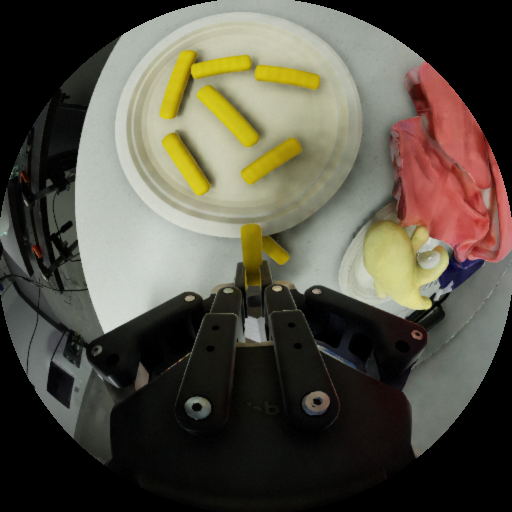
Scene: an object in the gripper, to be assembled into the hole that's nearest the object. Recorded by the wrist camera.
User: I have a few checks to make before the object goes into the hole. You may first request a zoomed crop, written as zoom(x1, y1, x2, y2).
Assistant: zoom(190, 190, 320, 320)
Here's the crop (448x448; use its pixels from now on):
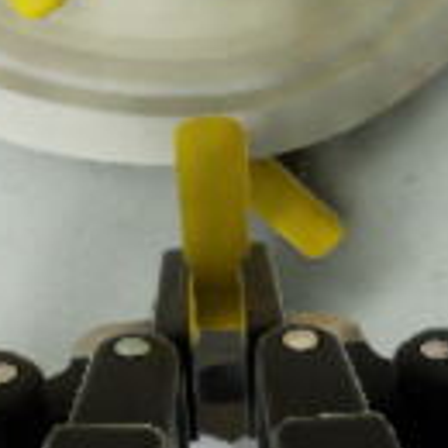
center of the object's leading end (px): [220, 321]
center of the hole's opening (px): [226, 382]
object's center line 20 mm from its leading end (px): [216, 245]
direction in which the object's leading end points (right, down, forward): [0.03, 0.81, 0.58]
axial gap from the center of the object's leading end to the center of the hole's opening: 12.1 mm
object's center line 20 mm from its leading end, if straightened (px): [209, 245]
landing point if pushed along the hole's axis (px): [226, 360]
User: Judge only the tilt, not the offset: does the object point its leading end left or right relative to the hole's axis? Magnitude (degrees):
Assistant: 4° left
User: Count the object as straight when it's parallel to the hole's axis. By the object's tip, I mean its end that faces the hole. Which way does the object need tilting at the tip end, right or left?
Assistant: Right
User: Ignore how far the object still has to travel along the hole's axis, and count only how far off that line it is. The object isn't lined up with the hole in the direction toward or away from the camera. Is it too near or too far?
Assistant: Too far
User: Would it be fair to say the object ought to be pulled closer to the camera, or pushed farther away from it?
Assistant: pulled
